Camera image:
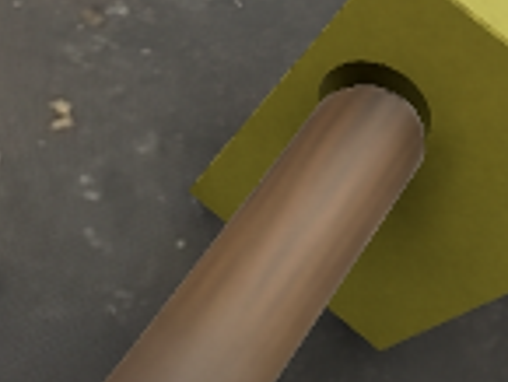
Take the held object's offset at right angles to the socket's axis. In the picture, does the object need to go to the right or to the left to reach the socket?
It needs to go to the left.
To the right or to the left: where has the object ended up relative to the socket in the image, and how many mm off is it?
To the right, 2.2 mm
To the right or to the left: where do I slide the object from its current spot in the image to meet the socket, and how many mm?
To the left, 2.2 mm
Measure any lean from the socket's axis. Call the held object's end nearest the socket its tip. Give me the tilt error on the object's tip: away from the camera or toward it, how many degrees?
Toward the camera, 4°
